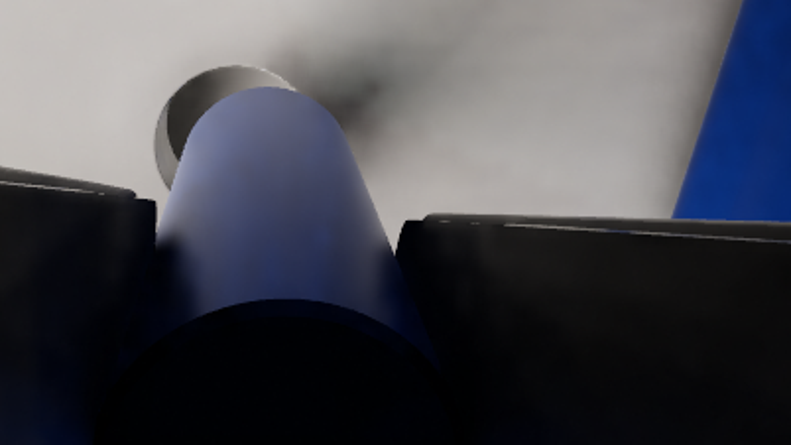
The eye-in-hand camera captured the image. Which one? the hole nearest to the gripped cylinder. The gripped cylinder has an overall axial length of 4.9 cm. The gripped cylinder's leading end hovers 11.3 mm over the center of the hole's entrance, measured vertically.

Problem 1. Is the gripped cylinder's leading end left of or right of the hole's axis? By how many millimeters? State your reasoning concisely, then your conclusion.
Leading end at [267, 169], hole at [236, 145]
Gap along the axis ≈ 11.3 mm
Pushed straight in, it lands at [265, 145]
Its miss has a component of 28.8 px right
Scale that way ≈ 9.55 px/mm
Offset = 28.8 / 9.55 = 3.0 mm
=> Right, 3.0 mm

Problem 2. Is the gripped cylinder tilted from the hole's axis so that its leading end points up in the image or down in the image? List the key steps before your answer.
Leading end at [267, 169]
30 mm back along its center line: [272, 298]
If it were straight, that would be at [276, 280]
The difference has a component of 18.3 px down in the image
At about 15.75 px/mm, that's 18.3 / 15.75 = 1.2 mm
Its rear end leans asin(1.2 / 30) = 2° that way, so its leading end points up in the image
=> Up

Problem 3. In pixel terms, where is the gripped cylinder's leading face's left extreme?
[181, 171]

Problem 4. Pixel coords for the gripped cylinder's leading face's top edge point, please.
[266, 85]

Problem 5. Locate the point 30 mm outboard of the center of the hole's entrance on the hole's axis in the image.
[230, 227]

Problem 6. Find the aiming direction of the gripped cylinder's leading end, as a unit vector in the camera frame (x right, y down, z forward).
[-0.10, -0.18, 0.98]

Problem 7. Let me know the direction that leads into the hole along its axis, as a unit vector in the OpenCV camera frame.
[-0.11, -0.14, 0.98]

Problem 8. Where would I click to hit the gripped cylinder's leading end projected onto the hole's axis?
[234, 169]

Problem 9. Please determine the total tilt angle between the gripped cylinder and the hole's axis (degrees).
2°
